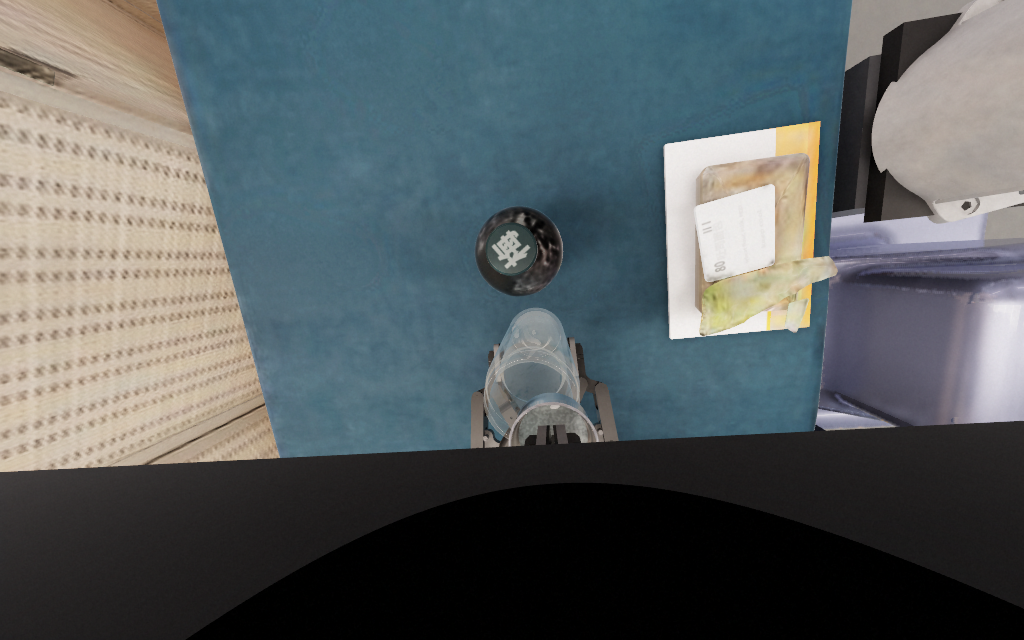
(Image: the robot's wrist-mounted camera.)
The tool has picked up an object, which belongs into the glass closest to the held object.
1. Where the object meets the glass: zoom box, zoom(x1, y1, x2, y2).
zoom(460, 350, 670, 560)
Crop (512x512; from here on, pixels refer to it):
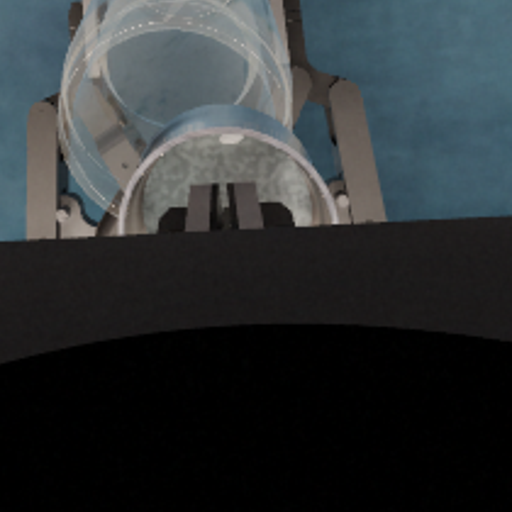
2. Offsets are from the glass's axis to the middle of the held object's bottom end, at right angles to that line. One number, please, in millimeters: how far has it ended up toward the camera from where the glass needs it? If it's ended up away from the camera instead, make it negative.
-15.8 mm
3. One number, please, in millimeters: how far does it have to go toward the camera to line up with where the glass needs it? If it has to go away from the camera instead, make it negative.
+15.8 mm
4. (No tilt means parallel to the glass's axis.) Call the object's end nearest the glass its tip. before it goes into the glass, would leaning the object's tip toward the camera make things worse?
no
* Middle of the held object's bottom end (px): [225, 192]
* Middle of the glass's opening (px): [172, 129]
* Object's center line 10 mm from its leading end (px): [226, 210]
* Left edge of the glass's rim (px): [70, 125]
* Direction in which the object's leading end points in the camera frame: [0.11, -0.09, 0.99]
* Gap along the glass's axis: 3.0 mm
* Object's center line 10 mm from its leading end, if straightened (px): [226, 214]
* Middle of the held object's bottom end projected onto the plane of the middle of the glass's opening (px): [224, 186]
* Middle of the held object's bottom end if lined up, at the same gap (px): [172, 134]
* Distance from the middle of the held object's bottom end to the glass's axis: 20.9 mm
